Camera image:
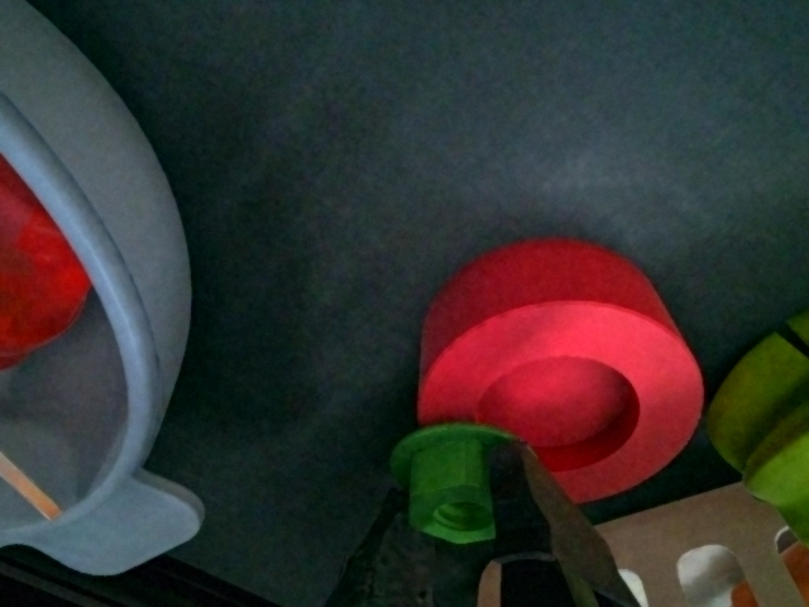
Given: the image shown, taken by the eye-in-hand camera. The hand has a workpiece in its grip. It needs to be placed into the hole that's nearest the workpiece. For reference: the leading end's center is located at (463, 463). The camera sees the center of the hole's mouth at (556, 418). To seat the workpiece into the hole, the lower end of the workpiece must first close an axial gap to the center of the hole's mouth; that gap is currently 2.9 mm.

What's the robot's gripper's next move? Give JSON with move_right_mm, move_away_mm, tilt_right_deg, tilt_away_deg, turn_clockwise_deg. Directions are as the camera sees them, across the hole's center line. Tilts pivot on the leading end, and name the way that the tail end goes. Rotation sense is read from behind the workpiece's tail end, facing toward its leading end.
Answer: {"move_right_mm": 22.0, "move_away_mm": -9.2, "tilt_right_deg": 2, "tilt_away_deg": -9, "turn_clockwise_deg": 0}
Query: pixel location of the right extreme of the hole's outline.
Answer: (639, 411)
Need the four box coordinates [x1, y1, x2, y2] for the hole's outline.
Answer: [475, 356, 639, 471]
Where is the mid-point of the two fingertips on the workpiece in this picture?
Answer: (453, 469)
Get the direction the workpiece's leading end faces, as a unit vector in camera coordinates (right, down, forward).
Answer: [0.08, -0.67, 0.73]
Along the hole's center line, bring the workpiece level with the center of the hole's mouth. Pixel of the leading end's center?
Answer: (463, 454)
